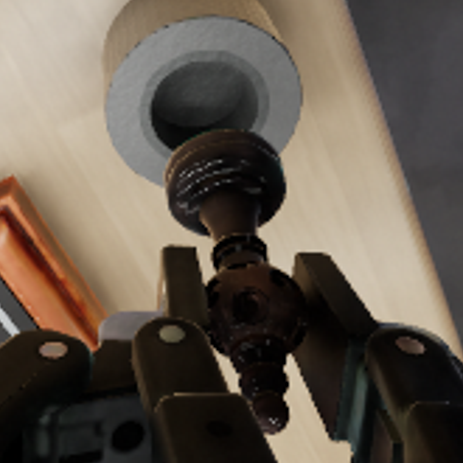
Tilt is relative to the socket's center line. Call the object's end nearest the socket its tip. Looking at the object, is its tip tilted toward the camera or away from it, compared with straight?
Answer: toward
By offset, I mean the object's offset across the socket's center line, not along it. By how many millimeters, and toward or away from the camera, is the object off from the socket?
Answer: 2.1 mm toward the camera.
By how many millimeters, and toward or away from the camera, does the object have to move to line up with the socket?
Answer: 2.1 mm away from the camera.
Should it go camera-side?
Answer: No.
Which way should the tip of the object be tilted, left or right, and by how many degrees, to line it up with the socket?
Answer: Left, 3 degrees
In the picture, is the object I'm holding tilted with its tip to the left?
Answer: No
